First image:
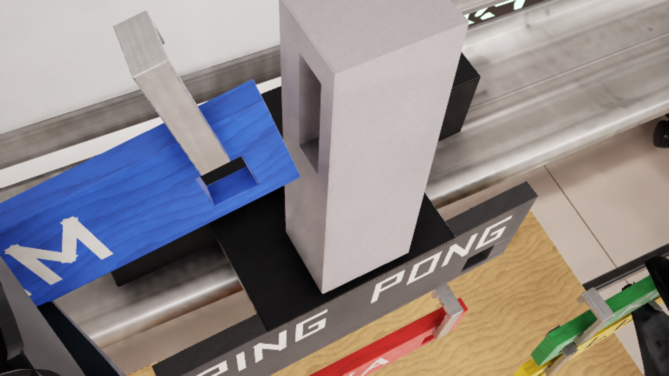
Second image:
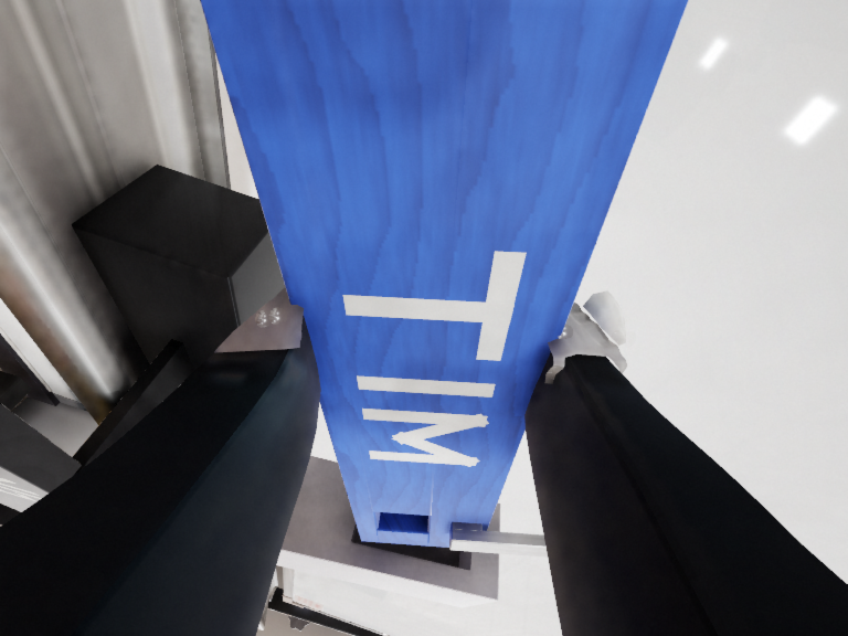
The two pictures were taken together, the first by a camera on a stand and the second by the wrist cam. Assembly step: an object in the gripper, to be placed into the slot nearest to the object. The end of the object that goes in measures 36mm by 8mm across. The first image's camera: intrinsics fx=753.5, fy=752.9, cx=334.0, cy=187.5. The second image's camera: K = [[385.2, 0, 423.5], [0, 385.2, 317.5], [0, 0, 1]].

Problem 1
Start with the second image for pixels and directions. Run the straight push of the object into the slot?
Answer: Not yet. Swing the object's tail end 13 degrees right and 6 degrees down in the image, pivoting on its leading end. Roll it 5 degrees clockwise, as seen from its tail end. Then slide it straight in.
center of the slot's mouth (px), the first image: [309, 117]
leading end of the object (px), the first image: [278, 131]
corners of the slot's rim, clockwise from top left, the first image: [299, 51], [321, 84], [317, 174], [299, 145]
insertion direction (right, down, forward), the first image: [0.88, -0.39, 0.29]
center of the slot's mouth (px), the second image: [414, 536]
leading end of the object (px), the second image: [420, 531]
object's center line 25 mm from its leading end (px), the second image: [422, 499]
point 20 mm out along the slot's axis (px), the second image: [430, 522]
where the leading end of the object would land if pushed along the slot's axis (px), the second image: [414, 537]
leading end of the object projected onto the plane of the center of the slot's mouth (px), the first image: [309, 118]
